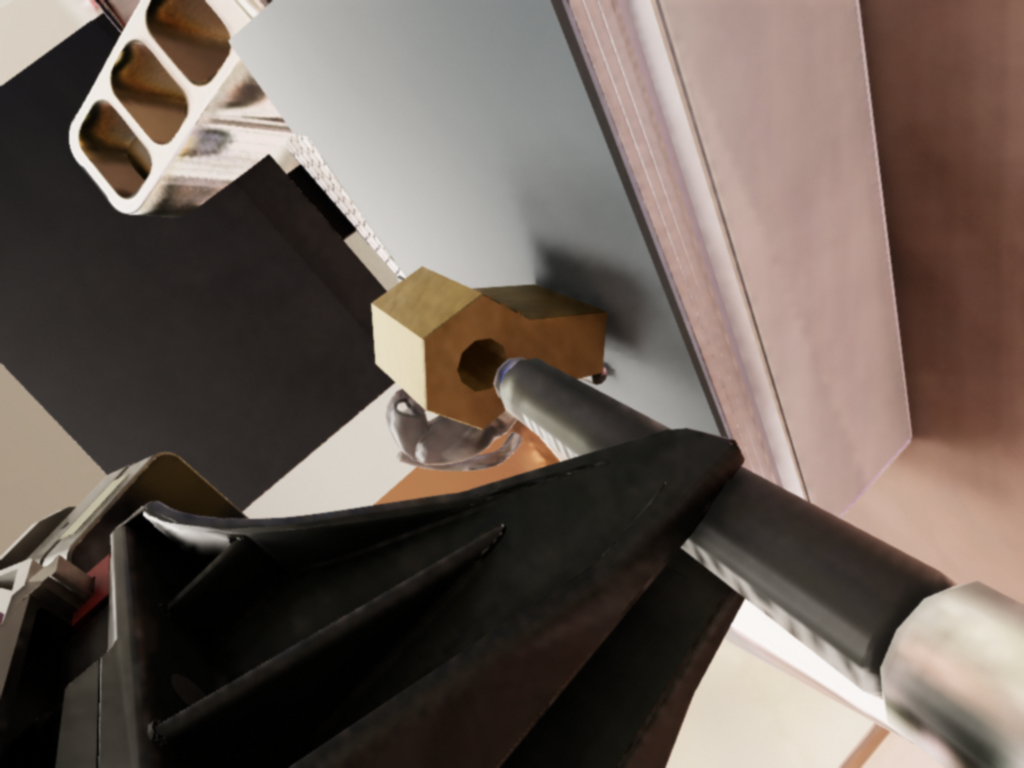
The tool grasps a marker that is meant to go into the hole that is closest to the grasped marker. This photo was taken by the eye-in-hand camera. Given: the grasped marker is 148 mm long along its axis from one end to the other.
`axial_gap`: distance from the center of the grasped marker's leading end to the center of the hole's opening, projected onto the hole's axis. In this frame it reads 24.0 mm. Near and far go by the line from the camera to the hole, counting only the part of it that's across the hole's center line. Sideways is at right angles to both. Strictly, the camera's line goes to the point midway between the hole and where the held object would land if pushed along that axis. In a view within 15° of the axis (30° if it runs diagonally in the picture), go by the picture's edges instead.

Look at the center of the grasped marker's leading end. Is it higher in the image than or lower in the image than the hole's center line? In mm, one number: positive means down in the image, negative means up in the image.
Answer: -1.5

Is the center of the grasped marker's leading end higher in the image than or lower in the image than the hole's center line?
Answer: higher

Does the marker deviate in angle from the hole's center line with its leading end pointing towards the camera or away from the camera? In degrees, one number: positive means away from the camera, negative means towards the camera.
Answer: +8.5

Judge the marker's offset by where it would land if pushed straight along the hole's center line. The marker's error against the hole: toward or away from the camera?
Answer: Toward

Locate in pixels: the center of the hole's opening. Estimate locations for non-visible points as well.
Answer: (483, 365)

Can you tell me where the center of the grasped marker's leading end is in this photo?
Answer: (514, 378)

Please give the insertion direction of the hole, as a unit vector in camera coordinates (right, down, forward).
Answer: [-0.51, -0.33, 0.80]

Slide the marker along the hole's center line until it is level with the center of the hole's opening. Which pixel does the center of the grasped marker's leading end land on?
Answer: (471, 352)

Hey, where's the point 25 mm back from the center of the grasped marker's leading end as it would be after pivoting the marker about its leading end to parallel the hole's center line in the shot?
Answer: (570, 414)
